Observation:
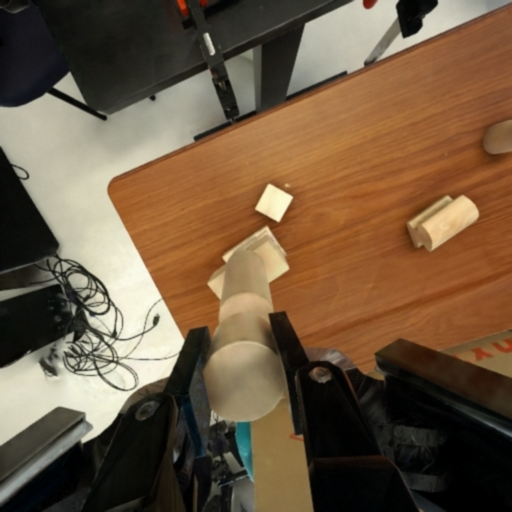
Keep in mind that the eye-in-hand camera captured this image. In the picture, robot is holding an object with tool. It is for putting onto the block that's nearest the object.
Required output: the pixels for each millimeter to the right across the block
1.8
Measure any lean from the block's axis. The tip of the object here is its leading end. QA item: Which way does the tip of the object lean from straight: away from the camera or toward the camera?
The tip leans 10° away from the camera.
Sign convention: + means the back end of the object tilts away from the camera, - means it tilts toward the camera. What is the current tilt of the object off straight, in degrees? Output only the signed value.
-10
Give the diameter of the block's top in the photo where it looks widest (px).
57
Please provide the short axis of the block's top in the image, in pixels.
51
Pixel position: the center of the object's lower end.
(243,342)
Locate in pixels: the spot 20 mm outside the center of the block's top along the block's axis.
(244,340)
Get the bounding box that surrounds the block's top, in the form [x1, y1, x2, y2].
[218, 292, 274, 343]
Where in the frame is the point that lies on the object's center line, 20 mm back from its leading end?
(243,365)
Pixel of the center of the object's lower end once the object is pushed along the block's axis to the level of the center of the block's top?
(246,317)
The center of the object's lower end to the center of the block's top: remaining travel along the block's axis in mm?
22.3 mm
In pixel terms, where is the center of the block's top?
(246,318)
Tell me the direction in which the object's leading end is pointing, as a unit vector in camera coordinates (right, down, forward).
[-0.05, -0.07, 1.00]
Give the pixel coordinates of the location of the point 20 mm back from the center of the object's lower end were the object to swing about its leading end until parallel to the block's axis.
(240,374)
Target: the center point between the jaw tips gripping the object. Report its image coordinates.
(242,340)
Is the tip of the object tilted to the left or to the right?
The tip is tilted to the left.
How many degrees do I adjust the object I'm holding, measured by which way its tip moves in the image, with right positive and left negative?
3°
